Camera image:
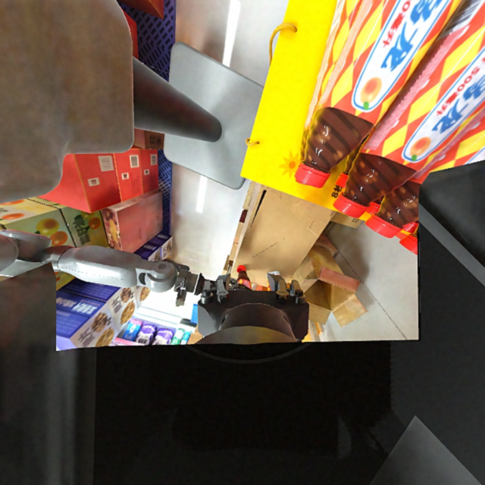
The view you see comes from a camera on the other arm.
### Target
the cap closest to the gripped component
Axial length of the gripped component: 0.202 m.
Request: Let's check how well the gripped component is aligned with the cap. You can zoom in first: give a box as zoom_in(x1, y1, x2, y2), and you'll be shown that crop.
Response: zoom_in(180, 230, 280, 330)
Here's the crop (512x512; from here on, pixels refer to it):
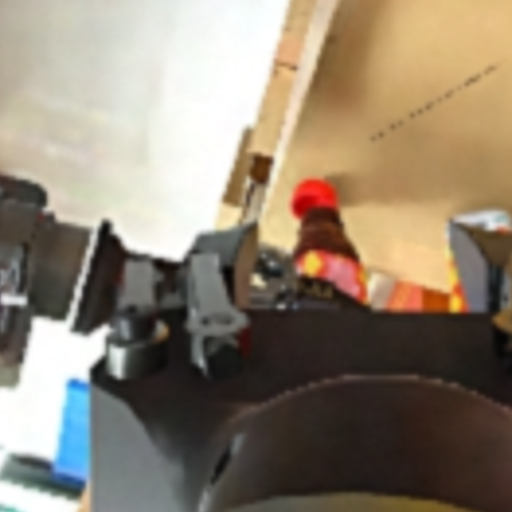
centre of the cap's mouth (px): [313, 208]
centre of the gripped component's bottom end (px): [321, 219]
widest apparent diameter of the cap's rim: 40 px
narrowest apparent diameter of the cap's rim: 29 px
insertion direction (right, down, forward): [0.11, -0.53, 0.84]
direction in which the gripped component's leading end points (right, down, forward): [-0.04, -0.56, 0.83]

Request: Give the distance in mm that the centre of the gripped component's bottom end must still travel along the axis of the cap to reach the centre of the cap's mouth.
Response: Hard to tell at this size: about 0 to 27 mm. A closer look would settle it.
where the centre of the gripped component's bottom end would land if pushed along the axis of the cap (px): [322, 212]
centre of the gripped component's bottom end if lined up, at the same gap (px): [311, 215]

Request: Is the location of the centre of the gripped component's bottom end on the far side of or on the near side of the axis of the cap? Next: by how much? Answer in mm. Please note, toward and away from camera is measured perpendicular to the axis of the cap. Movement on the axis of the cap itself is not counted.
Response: Can't tell exactly from this view: somewhere between 9 mm to the near side and 10 mm to the far side. A closer look or another angle would help.

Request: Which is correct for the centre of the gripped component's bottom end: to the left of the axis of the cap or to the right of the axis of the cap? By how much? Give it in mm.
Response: Unclear from this view: somewhere between 2 mm left and 13 mm right. A closer look or another angle would help.

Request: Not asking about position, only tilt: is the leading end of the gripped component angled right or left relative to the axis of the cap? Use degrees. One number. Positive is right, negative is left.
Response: -9

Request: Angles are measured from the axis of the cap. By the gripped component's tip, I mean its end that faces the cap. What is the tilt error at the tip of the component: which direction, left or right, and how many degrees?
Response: Left, 9°
